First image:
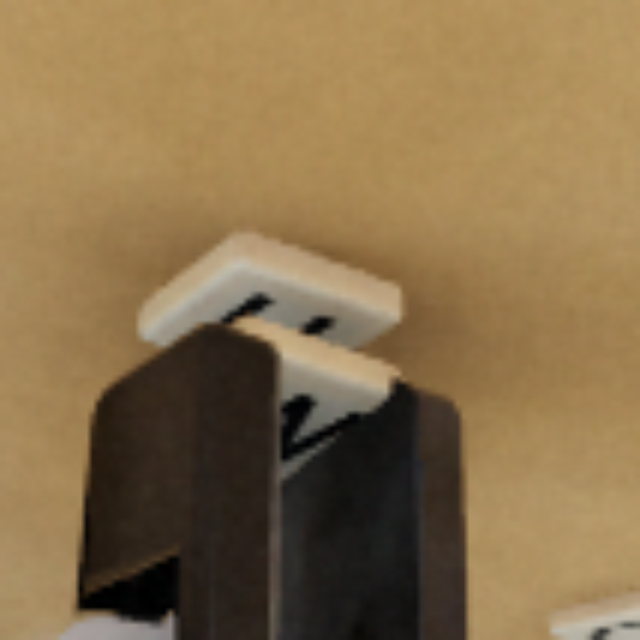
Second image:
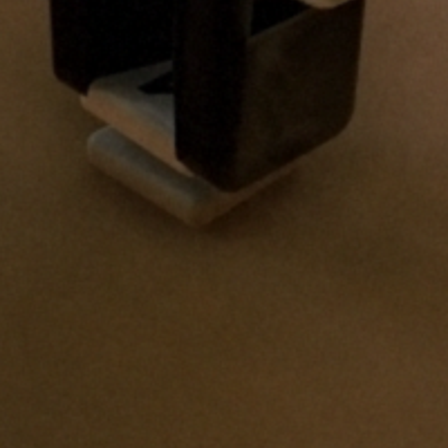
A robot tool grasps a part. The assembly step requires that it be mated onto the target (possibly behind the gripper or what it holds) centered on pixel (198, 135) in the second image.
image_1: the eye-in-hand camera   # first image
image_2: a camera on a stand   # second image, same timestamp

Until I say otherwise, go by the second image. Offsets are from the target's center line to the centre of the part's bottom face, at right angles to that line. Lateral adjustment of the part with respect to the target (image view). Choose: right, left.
Right
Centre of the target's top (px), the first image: [268, 332]
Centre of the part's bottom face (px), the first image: [267, 389]
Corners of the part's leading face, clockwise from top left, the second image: [73, 105], [197, 74], [306, 142], [188, 182]

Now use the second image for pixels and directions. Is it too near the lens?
Yes

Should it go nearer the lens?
No
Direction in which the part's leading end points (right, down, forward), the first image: [-0.09, -0.71, 0.70]
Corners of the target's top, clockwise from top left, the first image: [131, 340], [239, 261], [410, 323], [293, 393]

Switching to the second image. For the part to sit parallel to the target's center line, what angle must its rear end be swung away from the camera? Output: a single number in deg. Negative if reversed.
-7.3
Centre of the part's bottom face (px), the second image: [193, 124]

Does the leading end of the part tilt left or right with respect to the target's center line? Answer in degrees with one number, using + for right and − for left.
-8.7

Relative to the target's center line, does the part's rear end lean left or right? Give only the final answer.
Right
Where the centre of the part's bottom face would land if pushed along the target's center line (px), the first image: [268, 350]
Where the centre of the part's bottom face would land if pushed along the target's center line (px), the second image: [192, 153]
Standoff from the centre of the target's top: 4 mm
